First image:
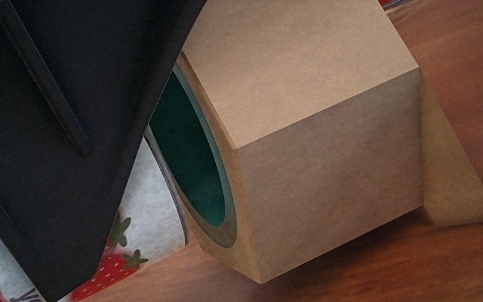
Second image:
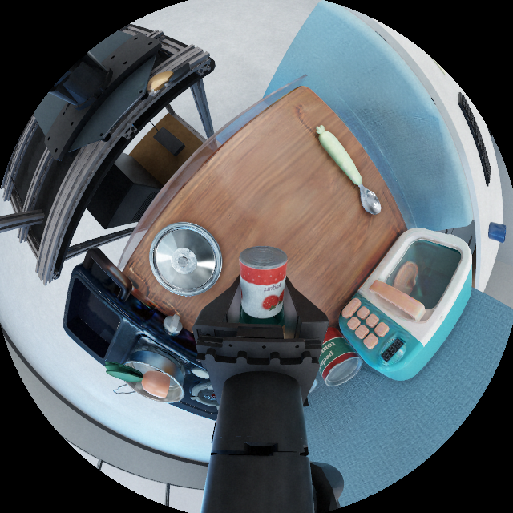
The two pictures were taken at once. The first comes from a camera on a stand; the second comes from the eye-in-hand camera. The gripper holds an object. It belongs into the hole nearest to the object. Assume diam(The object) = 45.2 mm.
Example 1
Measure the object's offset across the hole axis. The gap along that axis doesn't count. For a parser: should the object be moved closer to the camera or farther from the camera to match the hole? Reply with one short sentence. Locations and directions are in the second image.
It should be moved closer to the camera.
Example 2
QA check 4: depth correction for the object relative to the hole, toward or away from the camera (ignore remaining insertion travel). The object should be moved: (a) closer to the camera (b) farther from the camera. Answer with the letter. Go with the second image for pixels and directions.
a
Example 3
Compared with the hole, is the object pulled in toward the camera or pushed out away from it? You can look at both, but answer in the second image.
Pushed out
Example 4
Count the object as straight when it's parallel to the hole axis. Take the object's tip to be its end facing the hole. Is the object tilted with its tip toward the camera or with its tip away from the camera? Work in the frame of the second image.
It's tilted 3.2° with its tip toward the camera.
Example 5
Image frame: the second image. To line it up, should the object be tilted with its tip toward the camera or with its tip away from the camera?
Tilt it 3.2° with its tip away from the camera.
